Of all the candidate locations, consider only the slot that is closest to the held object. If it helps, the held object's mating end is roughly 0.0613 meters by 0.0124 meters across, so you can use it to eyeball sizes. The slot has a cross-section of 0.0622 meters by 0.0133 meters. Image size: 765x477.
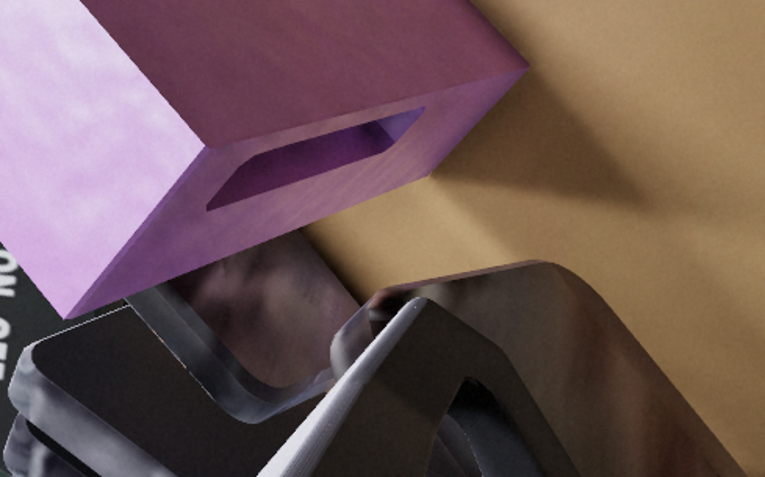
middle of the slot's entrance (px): [328, 153]
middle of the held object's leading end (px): [447, 288]
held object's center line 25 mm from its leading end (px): [555, 431]
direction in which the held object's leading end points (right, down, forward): [-0.58, -0.74, 0.32]
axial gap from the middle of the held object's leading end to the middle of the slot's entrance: 33.0 mm
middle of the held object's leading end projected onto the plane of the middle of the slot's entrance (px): [299, 121]
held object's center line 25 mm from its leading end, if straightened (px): [567, 422]
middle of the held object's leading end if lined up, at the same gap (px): [458, 299]
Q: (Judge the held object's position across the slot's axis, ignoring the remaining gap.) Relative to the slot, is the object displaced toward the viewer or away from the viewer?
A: Toward the viewer
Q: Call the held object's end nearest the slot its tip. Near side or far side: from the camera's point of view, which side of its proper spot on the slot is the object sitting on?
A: Near side
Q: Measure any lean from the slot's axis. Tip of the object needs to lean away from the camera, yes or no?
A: No
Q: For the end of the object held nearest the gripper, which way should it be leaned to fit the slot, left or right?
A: right
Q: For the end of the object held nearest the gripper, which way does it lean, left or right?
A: left
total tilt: 10°
